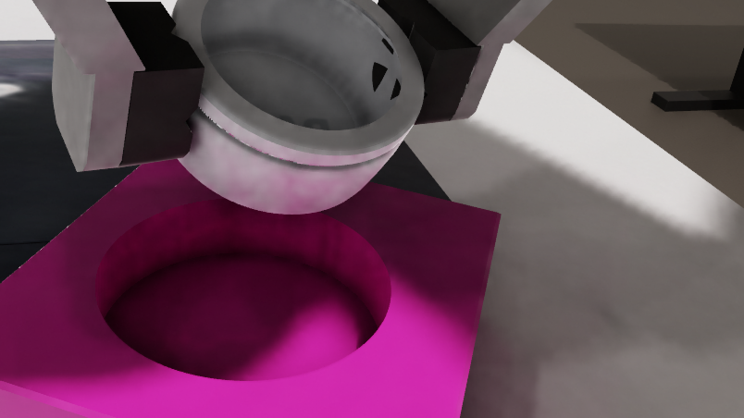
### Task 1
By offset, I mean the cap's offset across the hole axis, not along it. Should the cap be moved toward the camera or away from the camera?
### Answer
toward the camera

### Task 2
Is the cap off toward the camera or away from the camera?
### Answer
away from the camera

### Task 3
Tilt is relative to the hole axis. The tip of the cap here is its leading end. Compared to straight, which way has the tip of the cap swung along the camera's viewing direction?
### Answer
Away from the camera

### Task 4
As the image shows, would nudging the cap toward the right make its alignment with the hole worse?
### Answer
Yes

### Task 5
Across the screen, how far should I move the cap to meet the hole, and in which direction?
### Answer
1.3 mm to the left

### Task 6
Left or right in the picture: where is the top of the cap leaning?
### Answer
Right

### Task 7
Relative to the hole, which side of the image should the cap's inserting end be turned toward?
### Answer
Right

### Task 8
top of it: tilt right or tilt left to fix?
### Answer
left
